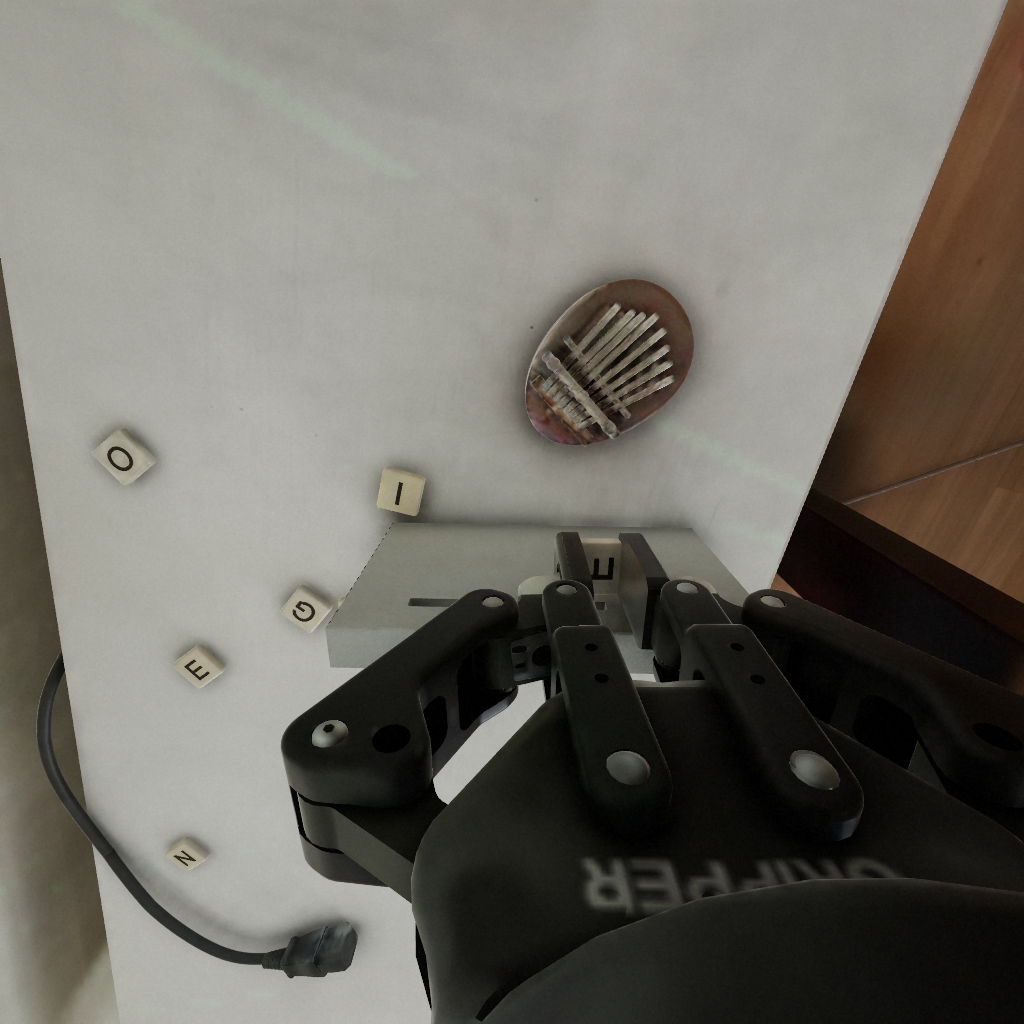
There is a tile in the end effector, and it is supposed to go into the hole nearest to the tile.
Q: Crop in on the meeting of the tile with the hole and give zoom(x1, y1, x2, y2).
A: zoom(490, 510, 640, 660)
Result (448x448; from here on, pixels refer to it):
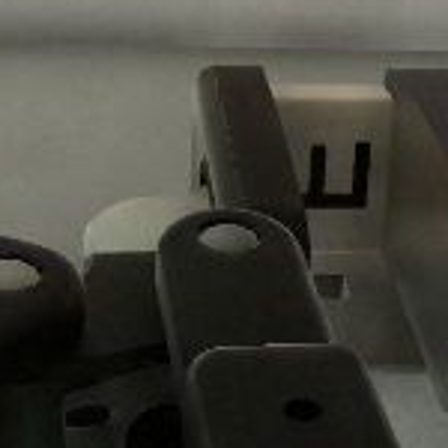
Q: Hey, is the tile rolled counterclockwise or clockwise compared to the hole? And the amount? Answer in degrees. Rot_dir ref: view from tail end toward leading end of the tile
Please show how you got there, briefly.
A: Across its leading end, its midline runs from [226, 246] to [393, 246]
Matched to the hole, that would run from [226, 246] to [393, 246]
So it's rolled about 0°
=> 0°
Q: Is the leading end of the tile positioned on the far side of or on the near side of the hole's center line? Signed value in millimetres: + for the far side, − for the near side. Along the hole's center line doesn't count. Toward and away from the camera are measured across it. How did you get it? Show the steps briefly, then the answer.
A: Leading end at [310, 246], hole at [260, 284]
Gap along the axis ≈ 3.4 mm
Pushed straight in, it lands at [307, 272]
Its miss has a component of 17.0 px to the far side
Scale that way ≈ 4.4 px/mm
Offset = 17.0 / 4.4 = 3.9 mm
=> +3.9
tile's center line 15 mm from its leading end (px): [317, 126]
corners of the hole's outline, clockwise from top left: [172, 271], [344, 274], [352, 299], [175, 295]
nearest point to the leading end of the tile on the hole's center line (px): [262, 258]
